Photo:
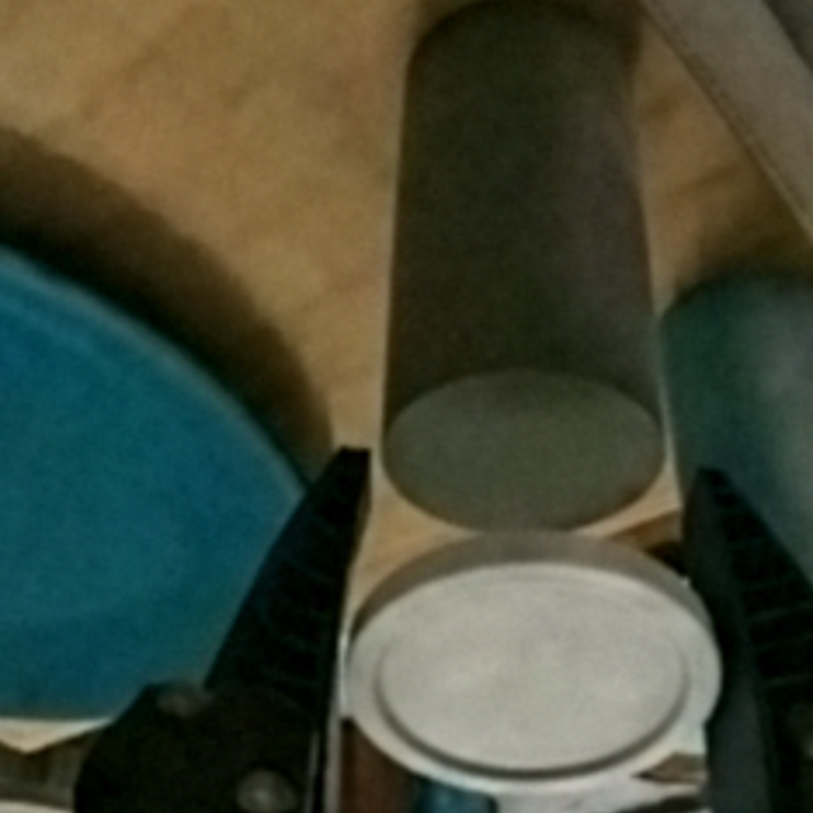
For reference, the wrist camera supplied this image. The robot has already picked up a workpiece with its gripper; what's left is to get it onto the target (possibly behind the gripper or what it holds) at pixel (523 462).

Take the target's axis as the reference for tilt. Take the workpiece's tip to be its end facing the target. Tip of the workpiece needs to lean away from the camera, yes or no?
No

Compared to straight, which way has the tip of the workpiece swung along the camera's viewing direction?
Away from the camera

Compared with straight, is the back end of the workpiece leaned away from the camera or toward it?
Toward the camera

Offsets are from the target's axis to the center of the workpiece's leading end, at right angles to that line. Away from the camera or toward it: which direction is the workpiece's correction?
Away from the camera.
